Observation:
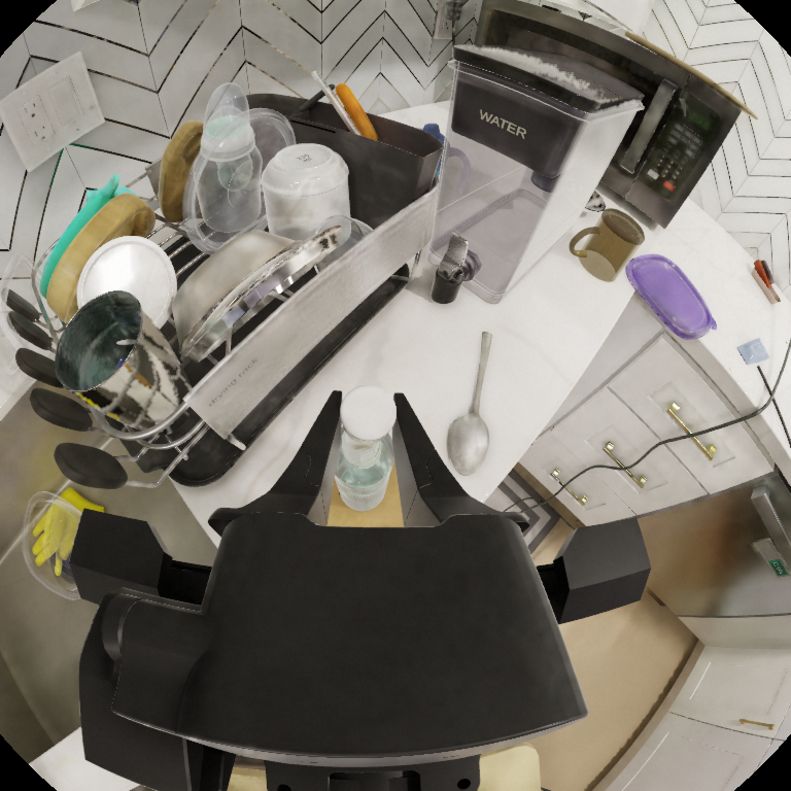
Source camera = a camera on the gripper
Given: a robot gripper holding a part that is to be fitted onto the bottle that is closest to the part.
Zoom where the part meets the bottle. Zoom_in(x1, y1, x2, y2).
zoom_in(320, 350, 430, 460)
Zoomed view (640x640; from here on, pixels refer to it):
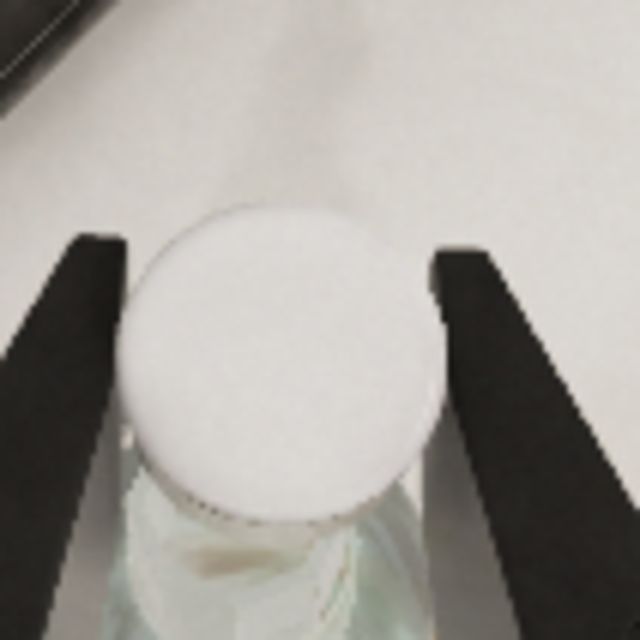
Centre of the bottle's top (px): (237,502)
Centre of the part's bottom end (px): (276,397)
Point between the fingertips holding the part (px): (253,283)
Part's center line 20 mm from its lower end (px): (281,361)
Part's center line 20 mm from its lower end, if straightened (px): (279,289)
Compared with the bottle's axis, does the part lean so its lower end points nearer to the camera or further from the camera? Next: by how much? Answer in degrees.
Further, 15°
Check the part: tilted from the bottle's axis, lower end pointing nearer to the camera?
No
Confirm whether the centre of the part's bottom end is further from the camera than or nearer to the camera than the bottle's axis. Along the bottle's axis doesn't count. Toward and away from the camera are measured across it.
Further
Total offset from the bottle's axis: 6 mm
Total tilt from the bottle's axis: 15°
